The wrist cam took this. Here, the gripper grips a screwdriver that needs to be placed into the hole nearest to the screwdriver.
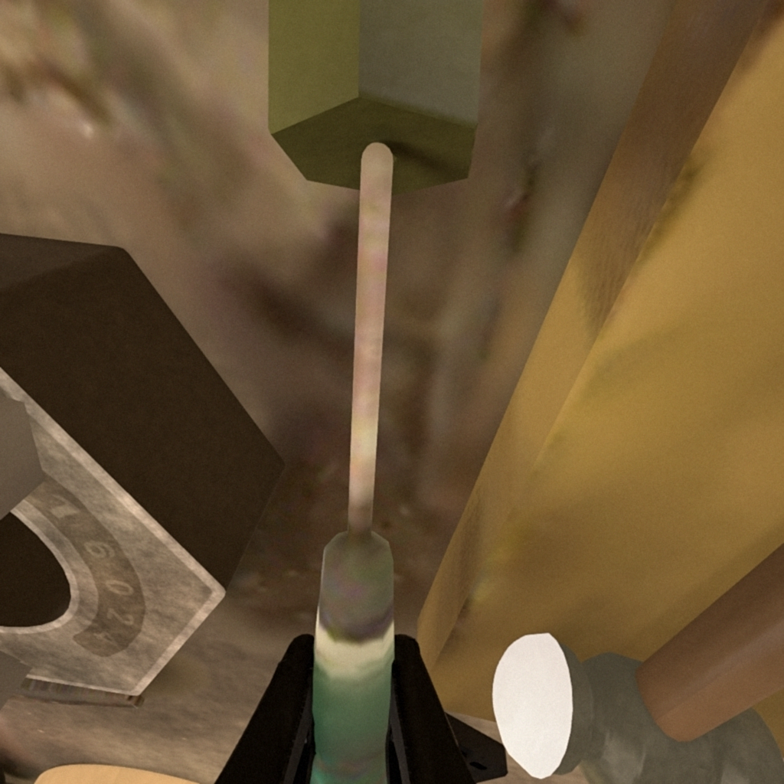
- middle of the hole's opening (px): (378, 158)
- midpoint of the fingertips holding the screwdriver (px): (353, 656)
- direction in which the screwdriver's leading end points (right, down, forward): [0.07, -0.94, -0.33]
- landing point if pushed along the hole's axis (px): (378, 138)
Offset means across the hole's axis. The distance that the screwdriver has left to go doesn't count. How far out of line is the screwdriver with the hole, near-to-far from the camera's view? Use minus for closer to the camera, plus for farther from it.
-6 mm
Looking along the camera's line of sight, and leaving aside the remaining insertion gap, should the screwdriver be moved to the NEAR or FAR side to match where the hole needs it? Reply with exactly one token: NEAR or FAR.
FAR
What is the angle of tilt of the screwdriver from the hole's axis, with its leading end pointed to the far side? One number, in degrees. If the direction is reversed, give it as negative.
-14
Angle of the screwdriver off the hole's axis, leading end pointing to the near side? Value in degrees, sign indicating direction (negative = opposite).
+14
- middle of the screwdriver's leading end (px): (378, 142)
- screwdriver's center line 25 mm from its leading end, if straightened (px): (372, 346)
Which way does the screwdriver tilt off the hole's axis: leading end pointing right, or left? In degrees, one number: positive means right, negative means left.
+1
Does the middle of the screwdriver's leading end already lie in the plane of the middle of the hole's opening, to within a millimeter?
yes
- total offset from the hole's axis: 6 mm
